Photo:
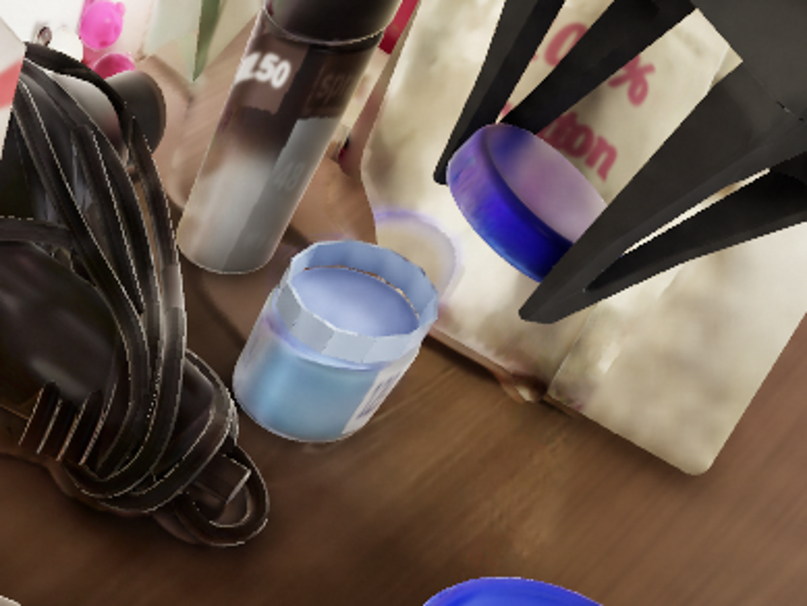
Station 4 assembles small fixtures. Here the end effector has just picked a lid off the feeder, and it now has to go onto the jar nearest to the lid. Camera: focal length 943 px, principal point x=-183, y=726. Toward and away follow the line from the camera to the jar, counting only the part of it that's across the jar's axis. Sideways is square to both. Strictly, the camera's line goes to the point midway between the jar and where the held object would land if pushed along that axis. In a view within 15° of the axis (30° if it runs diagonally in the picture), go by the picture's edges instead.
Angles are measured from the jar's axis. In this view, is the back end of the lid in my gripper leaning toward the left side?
No
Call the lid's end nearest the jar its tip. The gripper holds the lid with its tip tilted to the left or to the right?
The tip is tilted to the left.
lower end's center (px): x=514, y=225
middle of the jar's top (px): x=363, y=287
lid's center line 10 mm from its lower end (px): x=545, y=198
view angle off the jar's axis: 57°
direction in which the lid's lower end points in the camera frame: [-0.33, 0.41, 0.85]
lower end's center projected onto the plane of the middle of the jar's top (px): x=448, y=317
